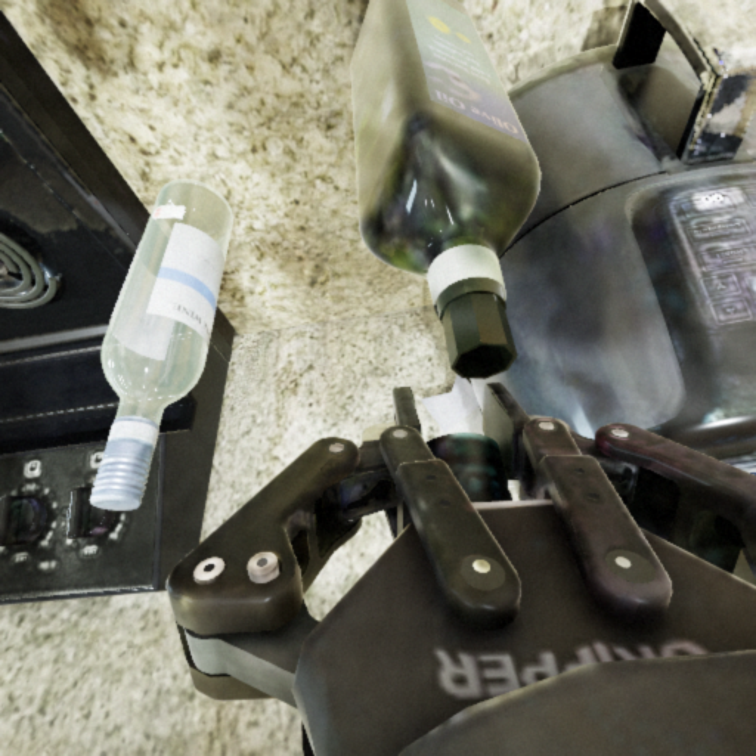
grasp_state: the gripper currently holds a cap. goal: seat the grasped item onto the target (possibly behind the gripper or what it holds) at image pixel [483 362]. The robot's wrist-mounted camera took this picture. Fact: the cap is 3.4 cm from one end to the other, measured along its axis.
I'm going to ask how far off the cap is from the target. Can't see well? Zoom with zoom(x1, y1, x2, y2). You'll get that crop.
zoom(330, 270, 550, 490)
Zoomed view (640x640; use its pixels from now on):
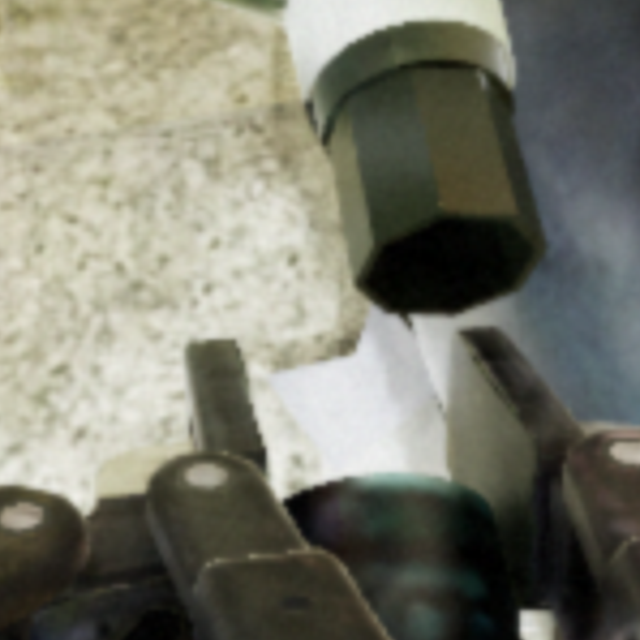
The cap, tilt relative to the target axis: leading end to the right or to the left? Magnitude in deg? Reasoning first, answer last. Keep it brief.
Leading end at [369, 540]
10 mm back along its center line: [382, 613]
If it were straight, that would be at [382, 618]
The difference has a component of 1.6 px to the right
At about 8.44 px/mm, that's 1.6 / 8.44 = 0.2 mm
Its tail end leans asin(0.2 / 10) = 1° that way, so its leading end points to the left
Final answer: 1° left
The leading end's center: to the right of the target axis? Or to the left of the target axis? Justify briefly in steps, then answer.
Leading end at [369, 540], target at [448, 267]
Gap along the axis ≈ 34.7 mm
Pushed straight on, it lands at [330, 306]
Its miss has a component of 123.1 px to the left
Scale that way ≈ 7.44 px/mm
Offset = 123.1 / 7.44 = 16.5 mm
Final answer: Left
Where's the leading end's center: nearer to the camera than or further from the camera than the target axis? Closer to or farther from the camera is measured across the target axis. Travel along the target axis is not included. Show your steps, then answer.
Leading end at [369, 540], target at [448, 267]
Gap along the axis ≈ 34.7 mm
Pushed straight on, it lands at [330, 306]
Its miss has a component of 15.6 px further from the camera
Scale that way ≈ 3.89 px/mm
Offset = 15.6 / 3.89 = 4.0 mm
Final answer: Further
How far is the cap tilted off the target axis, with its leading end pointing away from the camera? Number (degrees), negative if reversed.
8
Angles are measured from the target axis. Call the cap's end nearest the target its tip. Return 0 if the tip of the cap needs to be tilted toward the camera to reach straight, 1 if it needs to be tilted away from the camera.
0
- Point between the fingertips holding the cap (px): [341, 394]
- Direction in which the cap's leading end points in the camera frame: [-0.04, -0.76, 0.65]
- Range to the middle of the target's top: 17.0 cm
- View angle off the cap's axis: 61°
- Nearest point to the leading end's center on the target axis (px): [504, 506]
